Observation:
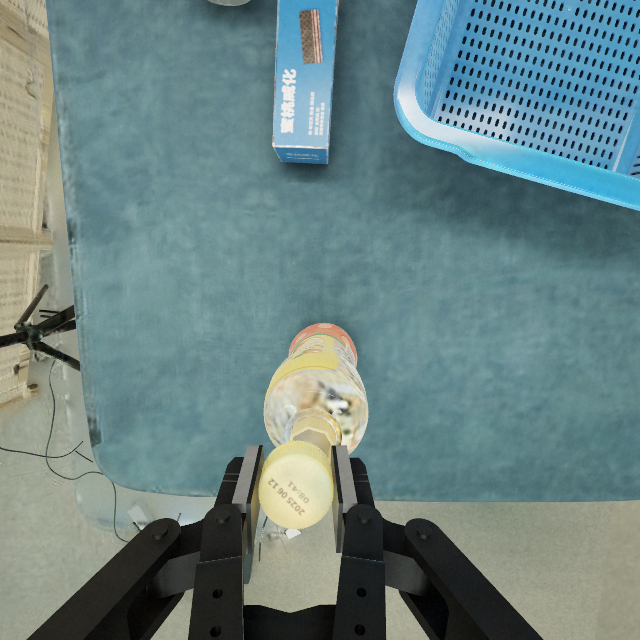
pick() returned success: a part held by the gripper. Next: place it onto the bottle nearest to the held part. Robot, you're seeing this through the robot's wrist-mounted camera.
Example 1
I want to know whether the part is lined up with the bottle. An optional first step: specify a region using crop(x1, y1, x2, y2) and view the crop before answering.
crop(210, 360, 390, 540)
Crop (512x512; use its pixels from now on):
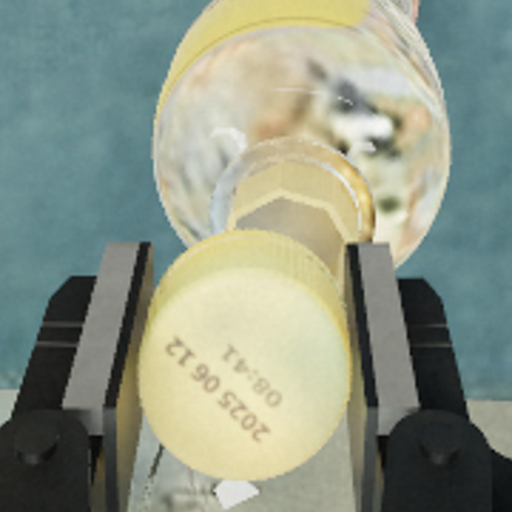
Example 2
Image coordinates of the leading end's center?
(247, 328)
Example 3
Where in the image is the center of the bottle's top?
(287, 256)
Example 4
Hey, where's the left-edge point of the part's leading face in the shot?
(148, 314)
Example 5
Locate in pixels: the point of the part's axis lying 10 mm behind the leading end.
(246, 357)
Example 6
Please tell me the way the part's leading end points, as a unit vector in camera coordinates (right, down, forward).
[-0.03, -0.01, 1.00]
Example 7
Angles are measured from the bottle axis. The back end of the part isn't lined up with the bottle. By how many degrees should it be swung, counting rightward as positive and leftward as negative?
-3.1°
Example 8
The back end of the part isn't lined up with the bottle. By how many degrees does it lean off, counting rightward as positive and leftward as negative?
+3.1°
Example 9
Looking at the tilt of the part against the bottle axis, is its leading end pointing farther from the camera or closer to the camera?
Farther
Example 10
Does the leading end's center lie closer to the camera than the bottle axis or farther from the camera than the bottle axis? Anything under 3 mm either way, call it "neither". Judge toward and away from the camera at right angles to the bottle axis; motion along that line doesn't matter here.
neither
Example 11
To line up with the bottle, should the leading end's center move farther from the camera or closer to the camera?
Farther
